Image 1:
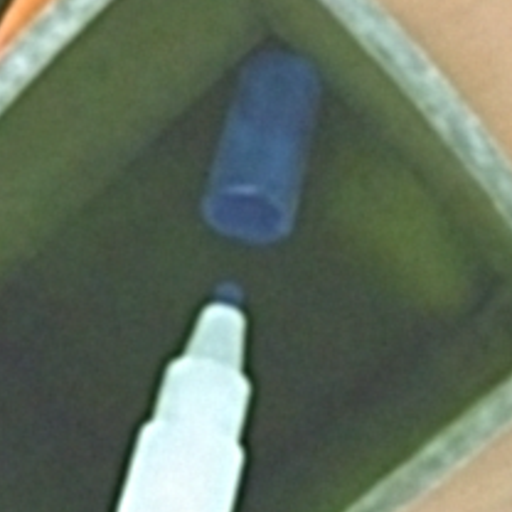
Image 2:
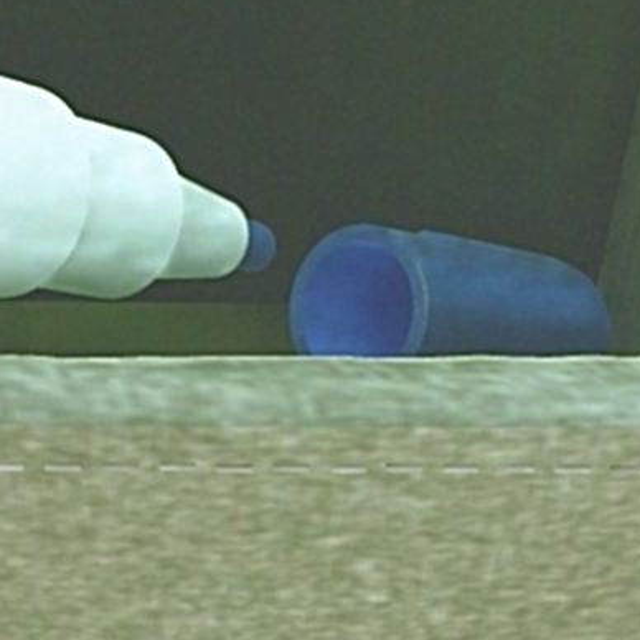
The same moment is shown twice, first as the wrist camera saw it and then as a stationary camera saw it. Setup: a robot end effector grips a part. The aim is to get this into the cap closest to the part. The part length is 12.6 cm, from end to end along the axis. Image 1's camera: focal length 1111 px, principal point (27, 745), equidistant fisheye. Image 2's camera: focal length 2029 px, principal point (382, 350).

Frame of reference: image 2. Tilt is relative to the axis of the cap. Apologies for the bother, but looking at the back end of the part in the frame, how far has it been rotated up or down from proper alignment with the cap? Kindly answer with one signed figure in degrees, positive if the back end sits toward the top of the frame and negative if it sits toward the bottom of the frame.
+2°
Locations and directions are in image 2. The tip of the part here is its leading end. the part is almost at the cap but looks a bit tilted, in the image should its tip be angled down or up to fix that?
its tip should be angled up.
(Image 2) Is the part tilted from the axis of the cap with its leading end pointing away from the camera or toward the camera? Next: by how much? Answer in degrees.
2 degrees away
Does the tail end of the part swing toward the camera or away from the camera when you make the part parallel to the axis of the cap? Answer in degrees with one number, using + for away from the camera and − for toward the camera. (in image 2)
2
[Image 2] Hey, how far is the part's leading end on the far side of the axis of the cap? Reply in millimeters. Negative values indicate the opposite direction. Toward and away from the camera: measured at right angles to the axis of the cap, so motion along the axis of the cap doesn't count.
-3.5
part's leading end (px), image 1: (230, 288)
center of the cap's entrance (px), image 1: (246, 215)
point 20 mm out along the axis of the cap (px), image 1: (222, 311)
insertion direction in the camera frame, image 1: [0.28, -0.95, 0.14]
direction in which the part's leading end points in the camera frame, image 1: [0.27, -0.94, 0.20]
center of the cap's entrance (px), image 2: (356, 309)
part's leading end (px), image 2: (261, 248)
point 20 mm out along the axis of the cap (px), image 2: (210, 291)
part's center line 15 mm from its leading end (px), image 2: (142, 221)
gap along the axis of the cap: 18.7 mm
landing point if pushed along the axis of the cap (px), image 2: (394, 269)
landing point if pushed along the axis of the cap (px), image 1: (253, 197)
